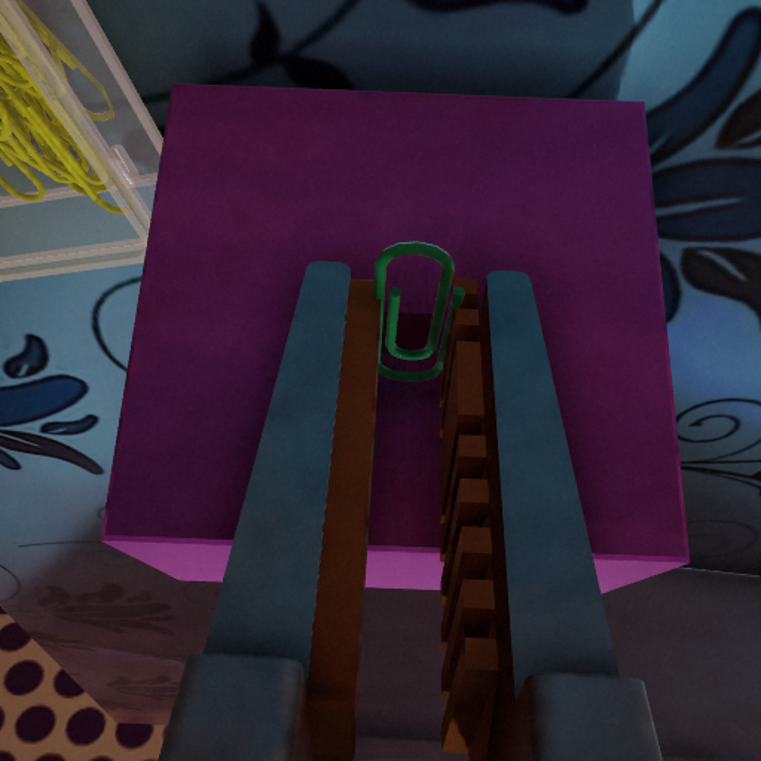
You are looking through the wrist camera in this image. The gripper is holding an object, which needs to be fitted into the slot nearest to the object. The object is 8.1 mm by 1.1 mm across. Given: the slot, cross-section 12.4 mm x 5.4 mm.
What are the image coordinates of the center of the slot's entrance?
(385, 332)

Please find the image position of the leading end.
(405, 378)

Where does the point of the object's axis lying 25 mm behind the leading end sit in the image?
(422, 271)

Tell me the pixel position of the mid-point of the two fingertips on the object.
(413, 331)

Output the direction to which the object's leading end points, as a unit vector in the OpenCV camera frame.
[-0.03, 0.36, 0.93]

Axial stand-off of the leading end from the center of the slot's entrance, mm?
1 mm

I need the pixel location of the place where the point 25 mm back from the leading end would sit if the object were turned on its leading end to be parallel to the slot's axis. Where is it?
(419, 274)

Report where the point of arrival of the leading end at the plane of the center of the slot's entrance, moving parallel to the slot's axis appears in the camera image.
(405, 382)

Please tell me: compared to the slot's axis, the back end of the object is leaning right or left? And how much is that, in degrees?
0 deg

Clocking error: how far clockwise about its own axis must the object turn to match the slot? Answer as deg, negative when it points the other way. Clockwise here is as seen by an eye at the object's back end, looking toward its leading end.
-2

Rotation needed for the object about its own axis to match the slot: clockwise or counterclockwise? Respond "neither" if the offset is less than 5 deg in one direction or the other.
neither

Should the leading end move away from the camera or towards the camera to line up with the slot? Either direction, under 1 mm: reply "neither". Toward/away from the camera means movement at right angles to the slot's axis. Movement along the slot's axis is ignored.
Away

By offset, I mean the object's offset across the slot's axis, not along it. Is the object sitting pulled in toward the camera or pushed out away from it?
Pulled in toward the camera, 6 mm.

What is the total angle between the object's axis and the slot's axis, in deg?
1 deg
